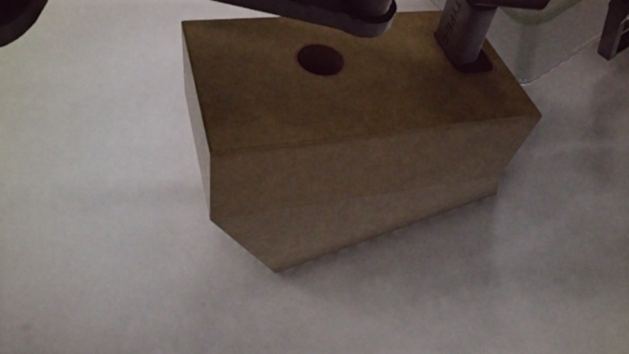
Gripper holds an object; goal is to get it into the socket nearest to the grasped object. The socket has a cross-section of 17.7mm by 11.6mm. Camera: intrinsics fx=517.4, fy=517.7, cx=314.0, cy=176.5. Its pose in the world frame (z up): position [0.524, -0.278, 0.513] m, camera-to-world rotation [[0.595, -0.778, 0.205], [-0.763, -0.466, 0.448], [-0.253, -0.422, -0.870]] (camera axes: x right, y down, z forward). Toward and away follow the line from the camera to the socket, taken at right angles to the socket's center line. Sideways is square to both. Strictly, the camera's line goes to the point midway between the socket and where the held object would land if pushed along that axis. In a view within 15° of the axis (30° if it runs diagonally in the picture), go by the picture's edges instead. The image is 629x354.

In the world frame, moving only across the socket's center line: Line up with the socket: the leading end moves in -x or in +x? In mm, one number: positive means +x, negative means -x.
2
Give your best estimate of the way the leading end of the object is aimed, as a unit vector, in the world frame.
[-0.34, 0.14, -0.93]
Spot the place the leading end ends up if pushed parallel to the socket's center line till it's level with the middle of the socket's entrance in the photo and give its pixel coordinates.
(452, 51)
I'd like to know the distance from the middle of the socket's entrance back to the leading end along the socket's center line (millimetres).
2
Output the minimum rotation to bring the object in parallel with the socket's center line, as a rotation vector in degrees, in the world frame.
[3, 4, 0]
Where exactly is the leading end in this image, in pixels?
(455, 47)
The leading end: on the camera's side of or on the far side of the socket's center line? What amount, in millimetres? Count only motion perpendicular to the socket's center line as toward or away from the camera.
2 mm to the camera's side
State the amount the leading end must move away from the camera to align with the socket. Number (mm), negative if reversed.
2
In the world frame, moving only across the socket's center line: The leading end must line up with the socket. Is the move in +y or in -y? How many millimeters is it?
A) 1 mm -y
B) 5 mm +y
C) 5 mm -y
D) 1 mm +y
A
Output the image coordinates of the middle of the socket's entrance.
(462, 50)
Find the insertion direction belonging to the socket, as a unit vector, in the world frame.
[-0.41, 0.19, -0.89]
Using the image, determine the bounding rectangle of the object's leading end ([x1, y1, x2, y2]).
[432, 29, 478, 65]
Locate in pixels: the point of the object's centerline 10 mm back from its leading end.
(467, 14)
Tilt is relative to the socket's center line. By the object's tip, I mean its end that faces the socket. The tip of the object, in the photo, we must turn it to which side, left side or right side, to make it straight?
left
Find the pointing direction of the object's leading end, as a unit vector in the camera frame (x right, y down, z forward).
[-0.07, 0.59, 0.80]
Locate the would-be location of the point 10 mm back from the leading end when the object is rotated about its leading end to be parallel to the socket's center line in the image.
(470, 14)
